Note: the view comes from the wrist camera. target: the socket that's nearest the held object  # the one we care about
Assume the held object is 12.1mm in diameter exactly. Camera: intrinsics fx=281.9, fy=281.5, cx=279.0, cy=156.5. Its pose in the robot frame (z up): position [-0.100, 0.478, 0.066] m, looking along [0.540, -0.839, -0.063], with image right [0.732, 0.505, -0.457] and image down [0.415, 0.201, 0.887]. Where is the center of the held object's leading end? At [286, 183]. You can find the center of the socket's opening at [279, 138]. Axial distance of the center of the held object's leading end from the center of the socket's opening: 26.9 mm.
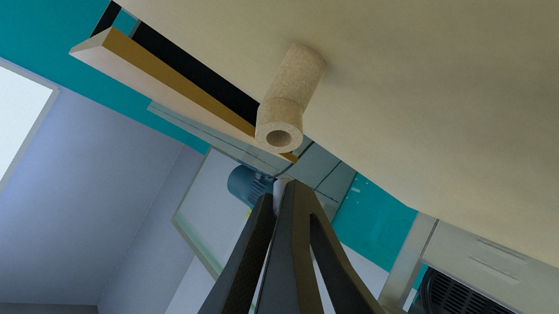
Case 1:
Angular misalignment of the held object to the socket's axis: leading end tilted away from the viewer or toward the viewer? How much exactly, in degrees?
0°
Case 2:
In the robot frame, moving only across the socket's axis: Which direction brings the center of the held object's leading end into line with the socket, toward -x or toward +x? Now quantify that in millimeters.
2.1 mm -x
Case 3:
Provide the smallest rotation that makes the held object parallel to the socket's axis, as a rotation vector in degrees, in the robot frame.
[0, 0, 0]
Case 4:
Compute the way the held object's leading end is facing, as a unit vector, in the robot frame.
[-0.01, -0.65, -0.76]
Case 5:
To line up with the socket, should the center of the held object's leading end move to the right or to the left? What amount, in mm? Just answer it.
4.1 mm left
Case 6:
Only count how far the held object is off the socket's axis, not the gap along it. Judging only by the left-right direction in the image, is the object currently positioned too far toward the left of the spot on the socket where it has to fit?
No
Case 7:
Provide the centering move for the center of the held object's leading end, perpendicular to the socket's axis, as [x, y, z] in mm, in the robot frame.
[-2.1, -2.9, 2.4]
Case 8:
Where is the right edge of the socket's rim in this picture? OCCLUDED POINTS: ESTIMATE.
[292, 139]
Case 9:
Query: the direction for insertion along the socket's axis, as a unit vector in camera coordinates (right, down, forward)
[0.02, -0.81, 0.59]
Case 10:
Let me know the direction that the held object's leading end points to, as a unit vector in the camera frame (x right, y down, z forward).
[0.01, -0.81, 0.58]
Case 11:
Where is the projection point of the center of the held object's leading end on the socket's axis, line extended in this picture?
[277, 184]
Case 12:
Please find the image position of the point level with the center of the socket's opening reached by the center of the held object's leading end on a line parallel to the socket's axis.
[287, 137]
